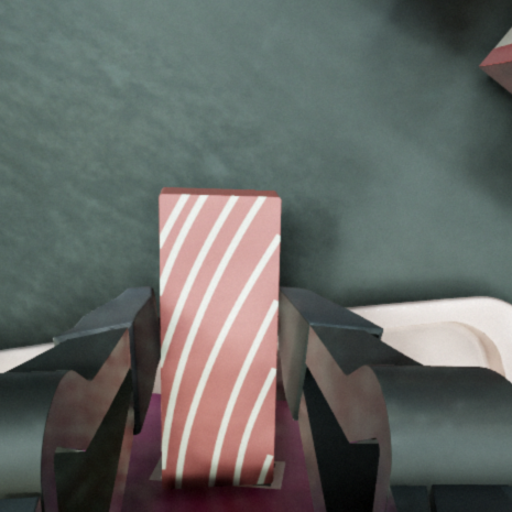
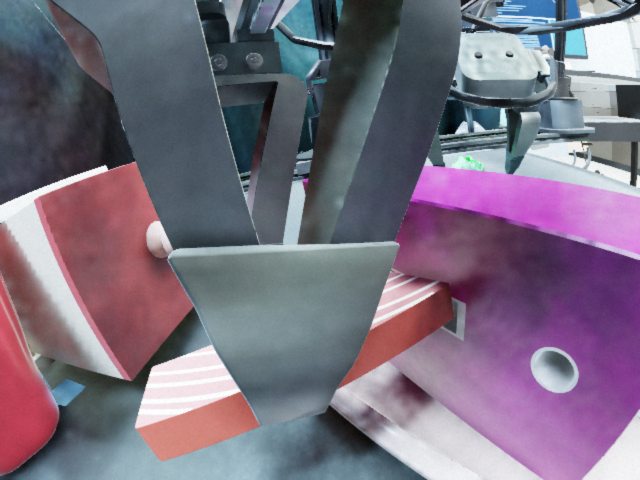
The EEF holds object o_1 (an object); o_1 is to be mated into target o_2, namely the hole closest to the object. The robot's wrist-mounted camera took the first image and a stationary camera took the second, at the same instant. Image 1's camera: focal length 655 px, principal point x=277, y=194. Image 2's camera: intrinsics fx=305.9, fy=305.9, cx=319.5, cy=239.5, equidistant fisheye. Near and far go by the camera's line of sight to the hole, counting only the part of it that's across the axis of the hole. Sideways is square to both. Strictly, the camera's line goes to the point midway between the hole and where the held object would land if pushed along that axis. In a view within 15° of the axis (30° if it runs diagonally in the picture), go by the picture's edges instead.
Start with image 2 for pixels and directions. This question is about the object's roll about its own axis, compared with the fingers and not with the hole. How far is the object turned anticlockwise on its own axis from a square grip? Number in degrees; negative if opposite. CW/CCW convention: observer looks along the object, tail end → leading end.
1
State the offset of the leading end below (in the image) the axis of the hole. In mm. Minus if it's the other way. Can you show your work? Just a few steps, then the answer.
Leading end at x=417, y=290, hole at x=418, y=298
Gap along the axis ≈ 0.1 mm
Pushed straight in, it lands at x=417, y=290
Its miss has a component of 7.3 px toward the top of the picture
Scale that way ≈ 3.6 px/mm
Offset = 7.3 / 3.6 = 2.0 mm
So: -2.0
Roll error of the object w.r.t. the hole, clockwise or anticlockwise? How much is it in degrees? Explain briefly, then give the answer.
Across its leading end, its midline runs from x=414, y=275 to x=420, y=305
Matched to the hole, that would run from x=416, y=276 to x=418, y=304
So it's rolled about 13° anticlockwise
So: 13° anticlockwise
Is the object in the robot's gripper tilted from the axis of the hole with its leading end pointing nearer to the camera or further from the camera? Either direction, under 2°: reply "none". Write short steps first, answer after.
If it were straight, the object would be seen about 56° from end-on
It's seen about 57° from end-on
Its tail end leans 57 - 56 = 1° further from the camera, so its leading end points nearer to the camera
So: none
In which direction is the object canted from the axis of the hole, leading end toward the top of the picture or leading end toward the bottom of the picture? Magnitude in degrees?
1° down
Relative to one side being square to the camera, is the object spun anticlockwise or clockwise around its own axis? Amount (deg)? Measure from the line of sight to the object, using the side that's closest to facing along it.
28° clockwise
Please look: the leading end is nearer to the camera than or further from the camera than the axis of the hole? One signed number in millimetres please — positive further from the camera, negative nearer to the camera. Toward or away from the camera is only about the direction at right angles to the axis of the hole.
-1.5
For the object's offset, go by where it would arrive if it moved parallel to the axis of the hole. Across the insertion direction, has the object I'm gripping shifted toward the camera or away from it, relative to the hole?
It has shifted toward the camera.
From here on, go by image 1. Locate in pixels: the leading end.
x=217, y=476
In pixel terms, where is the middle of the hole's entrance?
x=218, y=470
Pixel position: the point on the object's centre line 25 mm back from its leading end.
x=218, y=383
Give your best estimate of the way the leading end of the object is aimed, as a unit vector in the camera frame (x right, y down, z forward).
[-0.03, 0.98, 0.18]
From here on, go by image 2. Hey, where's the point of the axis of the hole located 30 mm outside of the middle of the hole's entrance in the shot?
x=325, y=351
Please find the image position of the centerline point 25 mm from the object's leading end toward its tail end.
x=339, y=332
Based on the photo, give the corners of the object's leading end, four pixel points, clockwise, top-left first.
x=385, y=269, x=450, y=282, x=456, y=316, x=392, y=296
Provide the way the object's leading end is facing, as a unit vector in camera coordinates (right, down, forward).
[0.88, -0.33, 0.35]
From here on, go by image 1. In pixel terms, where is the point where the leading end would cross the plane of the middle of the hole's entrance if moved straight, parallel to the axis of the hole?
x=217, y=476
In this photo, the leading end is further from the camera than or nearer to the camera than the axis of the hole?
Nearer
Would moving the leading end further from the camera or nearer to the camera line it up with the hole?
Further
